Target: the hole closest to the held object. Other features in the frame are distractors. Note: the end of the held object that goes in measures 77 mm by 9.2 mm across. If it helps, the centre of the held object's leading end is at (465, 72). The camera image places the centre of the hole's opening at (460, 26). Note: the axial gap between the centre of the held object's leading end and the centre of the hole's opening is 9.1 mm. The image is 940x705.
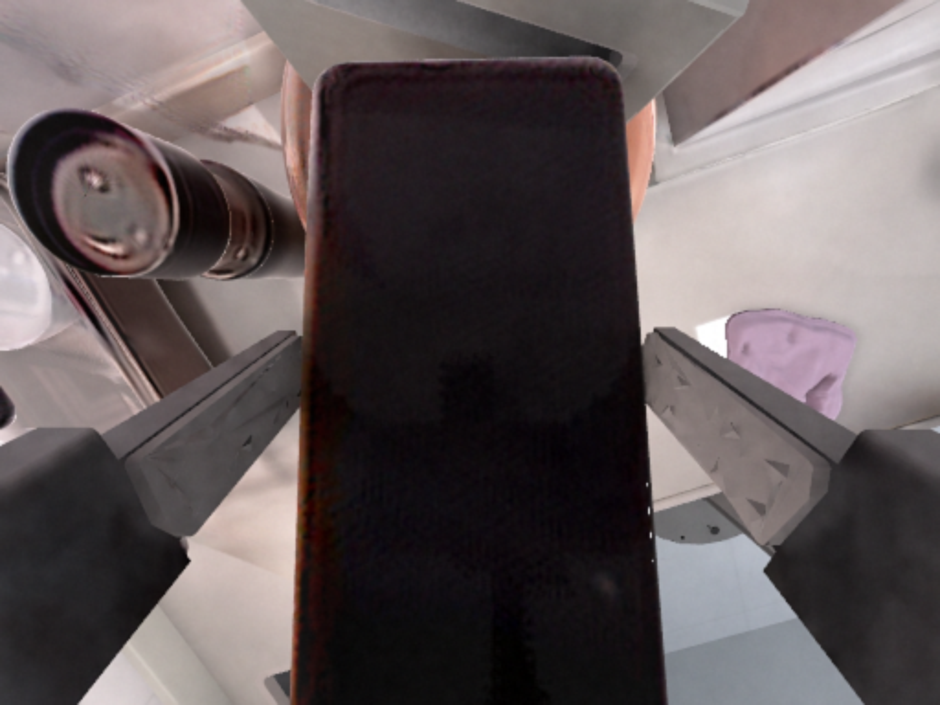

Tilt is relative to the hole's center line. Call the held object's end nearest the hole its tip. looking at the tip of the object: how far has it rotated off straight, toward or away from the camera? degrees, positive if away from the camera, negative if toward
+20.9°
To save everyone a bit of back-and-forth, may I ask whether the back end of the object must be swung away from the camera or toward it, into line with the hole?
Away
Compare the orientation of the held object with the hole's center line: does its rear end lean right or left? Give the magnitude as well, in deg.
right, 10.4 degrees
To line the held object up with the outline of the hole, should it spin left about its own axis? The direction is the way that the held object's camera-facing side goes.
no
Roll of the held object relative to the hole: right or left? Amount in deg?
left, 4.3 degrees
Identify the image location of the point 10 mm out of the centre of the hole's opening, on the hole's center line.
(452, 71)
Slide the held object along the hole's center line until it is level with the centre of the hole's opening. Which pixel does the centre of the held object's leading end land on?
(473, 31)
